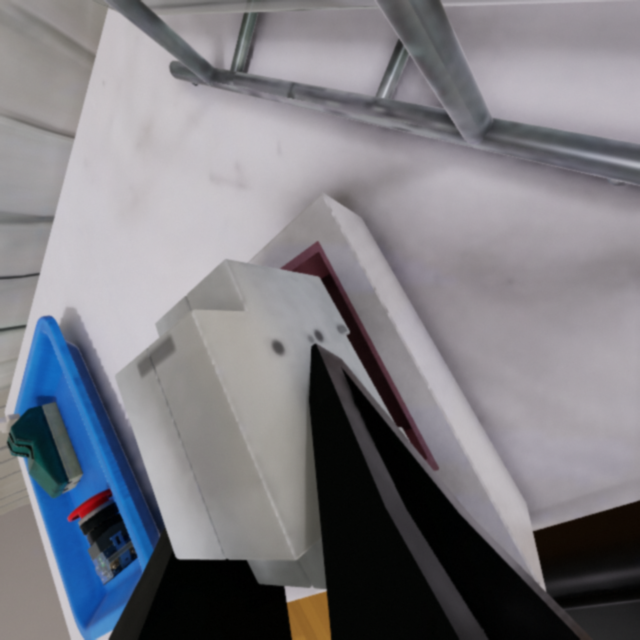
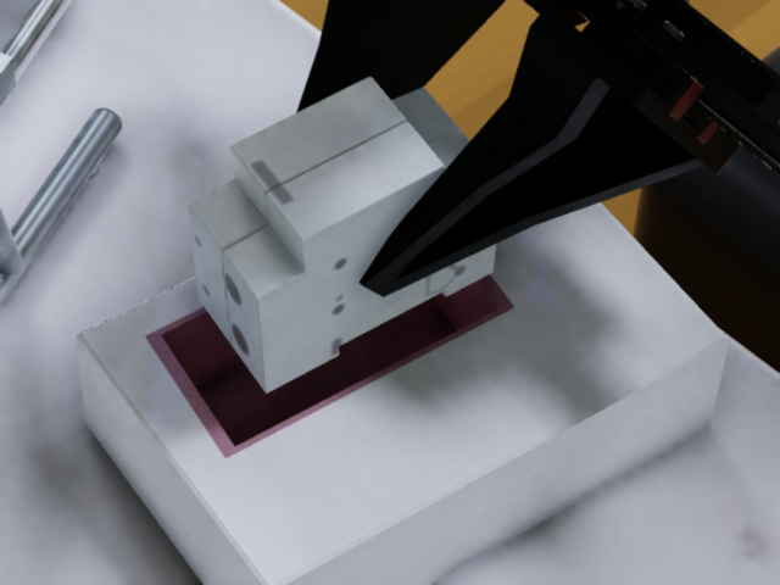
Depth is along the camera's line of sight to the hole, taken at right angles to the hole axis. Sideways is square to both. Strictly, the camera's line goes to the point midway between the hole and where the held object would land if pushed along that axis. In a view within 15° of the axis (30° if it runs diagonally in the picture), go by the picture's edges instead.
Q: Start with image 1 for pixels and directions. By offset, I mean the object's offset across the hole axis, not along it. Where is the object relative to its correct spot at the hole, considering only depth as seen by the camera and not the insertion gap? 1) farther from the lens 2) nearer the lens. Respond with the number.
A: 2
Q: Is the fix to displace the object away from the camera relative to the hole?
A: Yes
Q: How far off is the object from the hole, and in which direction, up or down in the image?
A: 6 mm down
